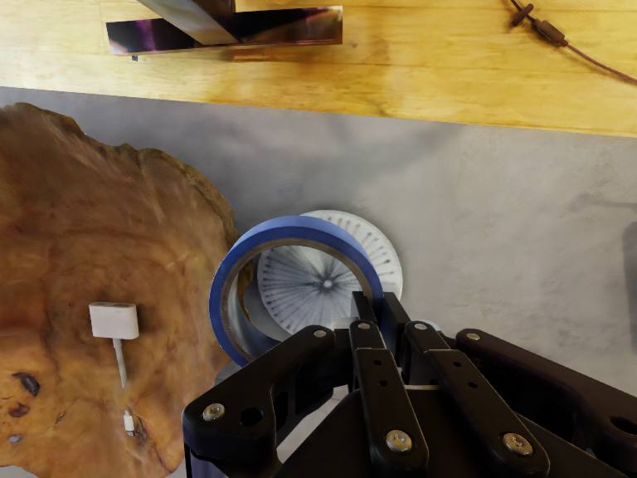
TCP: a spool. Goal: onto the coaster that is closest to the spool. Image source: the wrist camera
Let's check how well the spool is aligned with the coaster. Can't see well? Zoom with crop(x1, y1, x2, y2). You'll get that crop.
crop(140, 160, 430, 450)
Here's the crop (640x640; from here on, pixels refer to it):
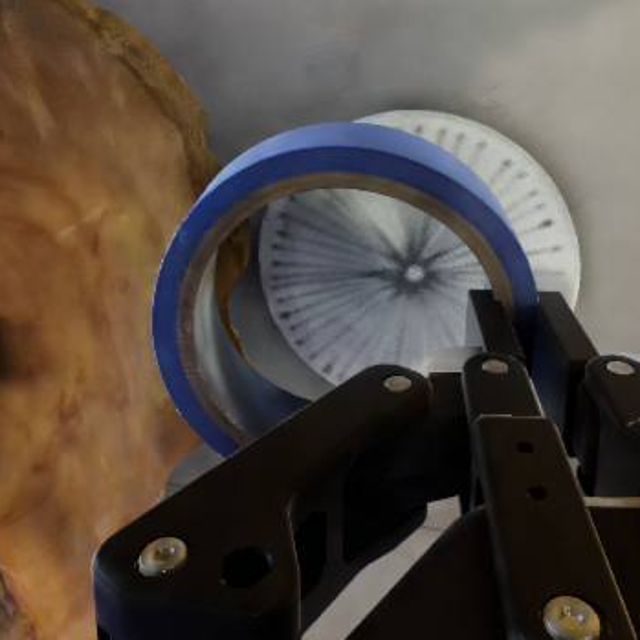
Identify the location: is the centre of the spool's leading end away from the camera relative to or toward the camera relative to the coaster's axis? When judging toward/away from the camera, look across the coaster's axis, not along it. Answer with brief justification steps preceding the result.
Leading end at (350,290), coaster at (414,272)
Gap along the axis ≈ 33.4 mm
Pushed straight on, it lands at (369,244)
Its miss has a component of 13.5 px toward the camera
Scale that way ≈ 2.85 px/mm
Offset = 13.5 / 2.85 = 4.7 mm
So: Toward
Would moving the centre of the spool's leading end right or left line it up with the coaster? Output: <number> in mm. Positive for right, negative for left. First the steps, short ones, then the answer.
Leading end at (350,290), coaster at (414,272)
Gap along the axis ≈ 33.4 mm
Pushed straight on, it lands at (369,244)
Its miss has a component of 51.3 px left
Scale that way ≈ 3.11 px/mm
Offset = 51.3 / 3.11 = 16.5 mm
So: +16.5
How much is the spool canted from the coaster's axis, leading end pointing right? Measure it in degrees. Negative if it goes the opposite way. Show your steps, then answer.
Leading end at (350,290)
20 mm back along its center line: (345,328)
If it were straight, that would be at (334,327)
The difference has a component of 10.3 px right
At about 4.09 px/mm, that's 10.3 / 4.09 = 2.5 mm
Its tail end leans asin(2.5 / 20) = 7° that way, so its leading end points left
So: -7
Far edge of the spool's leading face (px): (308,430)
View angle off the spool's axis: 27 degrees
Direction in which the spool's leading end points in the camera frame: [0.00, -0.30, 0.95]
